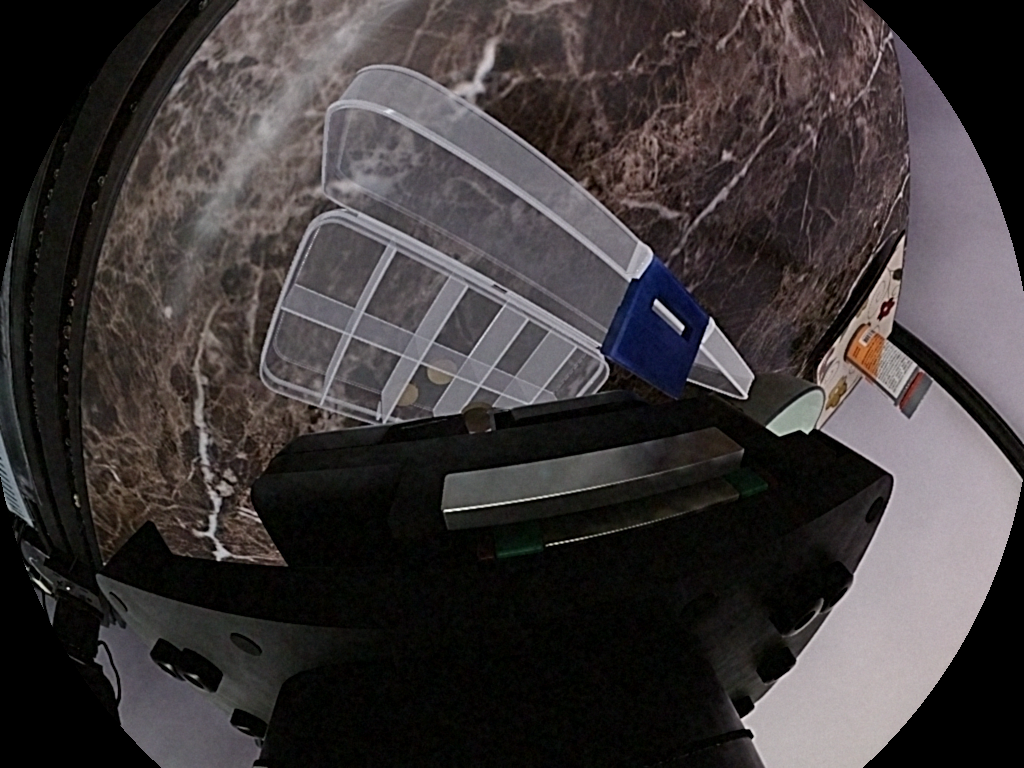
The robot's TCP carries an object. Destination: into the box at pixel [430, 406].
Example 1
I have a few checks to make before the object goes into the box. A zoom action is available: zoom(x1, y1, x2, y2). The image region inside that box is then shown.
zoom(310, 320, 560, 570)
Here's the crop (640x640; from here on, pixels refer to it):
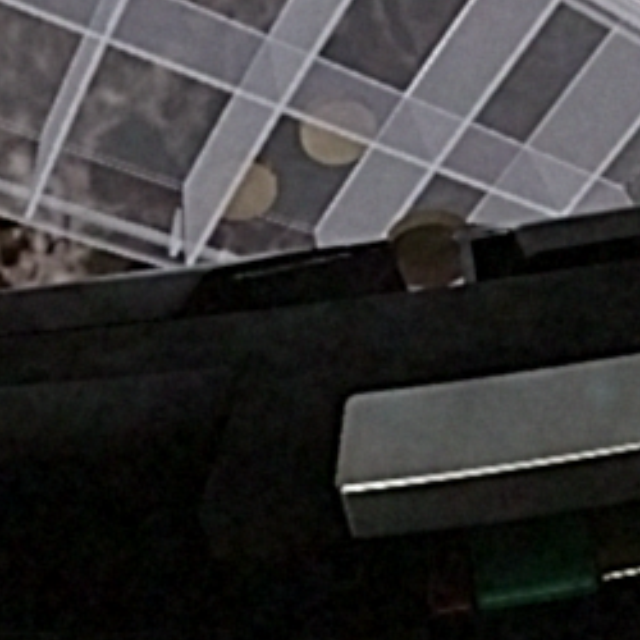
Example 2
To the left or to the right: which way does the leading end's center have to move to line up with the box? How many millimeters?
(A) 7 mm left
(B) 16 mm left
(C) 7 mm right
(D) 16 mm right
B
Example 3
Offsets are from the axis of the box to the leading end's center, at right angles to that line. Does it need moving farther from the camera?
Yes.
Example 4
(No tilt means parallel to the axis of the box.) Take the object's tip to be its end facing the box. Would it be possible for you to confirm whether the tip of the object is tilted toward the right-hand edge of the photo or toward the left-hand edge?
It is tilted toward the right-hand edge.
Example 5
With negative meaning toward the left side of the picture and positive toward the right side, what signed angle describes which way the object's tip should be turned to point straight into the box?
-10°
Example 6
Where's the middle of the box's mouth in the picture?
[308, 220]
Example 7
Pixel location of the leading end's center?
[428, 234]
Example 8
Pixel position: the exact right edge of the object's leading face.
[472, 227]
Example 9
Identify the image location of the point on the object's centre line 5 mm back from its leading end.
[431, 261]
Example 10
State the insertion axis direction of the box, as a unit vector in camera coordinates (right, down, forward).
[-0.30, -0.59, 0.75]
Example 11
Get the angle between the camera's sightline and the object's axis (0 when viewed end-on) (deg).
44
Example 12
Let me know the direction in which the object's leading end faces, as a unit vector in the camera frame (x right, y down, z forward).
[-0.14, -0.63, 0.77]
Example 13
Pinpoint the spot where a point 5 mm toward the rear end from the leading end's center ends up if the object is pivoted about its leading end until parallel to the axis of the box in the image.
[437, 259]
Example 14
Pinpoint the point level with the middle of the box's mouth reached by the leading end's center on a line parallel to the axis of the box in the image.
[409, 179]
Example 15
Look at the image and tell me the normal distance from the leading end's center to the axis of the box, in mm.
16
